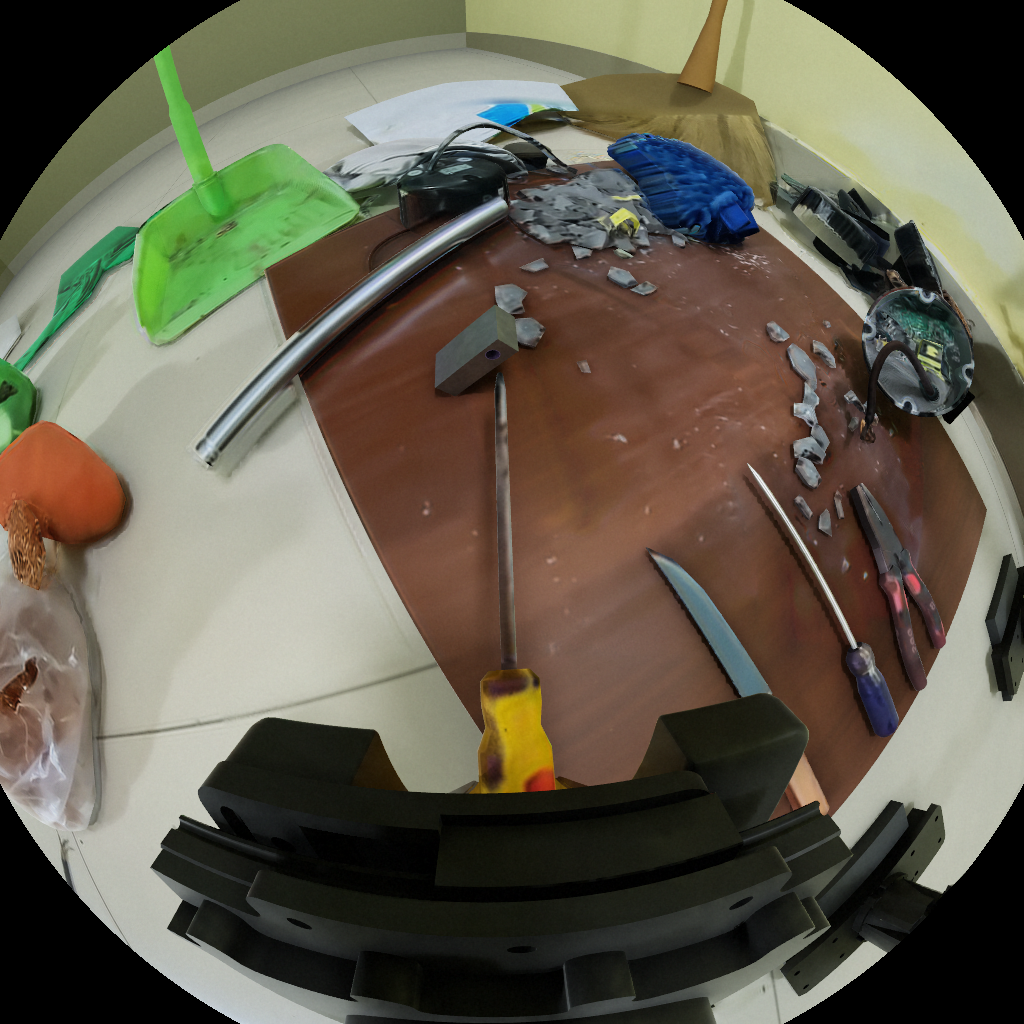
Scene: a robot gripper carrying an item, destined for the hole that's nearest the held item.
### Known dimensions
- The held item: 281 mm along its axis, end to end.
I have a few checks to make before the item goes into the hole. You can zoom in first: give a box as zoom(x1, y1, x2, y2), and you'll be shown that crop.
zoom(430, 320, 560, 450)
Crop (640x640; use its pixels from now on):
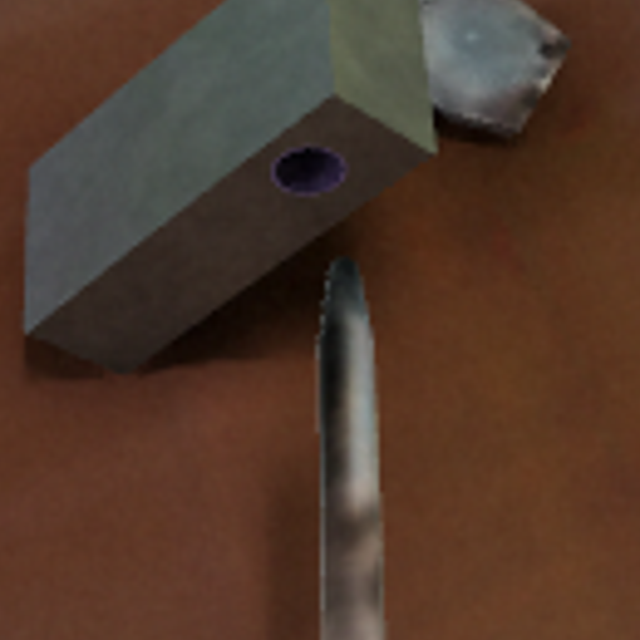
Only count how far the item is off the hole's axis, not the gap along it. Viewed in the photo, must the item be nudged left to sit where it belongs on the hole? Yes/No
Yes
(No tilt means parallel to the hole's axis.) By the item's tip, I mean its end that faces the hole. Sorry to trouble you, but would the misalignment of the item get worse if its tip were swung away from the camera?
Yes
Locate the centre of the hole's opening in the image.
x=308, y=170
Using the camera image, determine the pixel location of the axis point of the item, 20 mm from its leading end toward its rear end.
x=351, y=401
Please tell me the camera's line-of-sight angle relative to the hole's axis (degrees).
49 degrees
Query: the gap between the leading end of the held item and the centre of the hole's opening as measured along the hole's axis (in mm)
17.5 mm
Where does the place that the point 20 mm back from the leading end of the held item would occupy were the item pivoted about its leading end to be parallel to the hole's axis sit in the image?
x=354, y=412
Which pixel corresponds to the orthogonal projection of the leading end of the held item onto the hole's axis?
x=316, y=285
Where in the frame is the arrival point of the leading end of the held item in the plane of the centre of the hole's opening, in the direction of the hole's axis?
x=334, y=152
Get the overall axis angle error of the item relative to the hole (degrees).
5 degrees
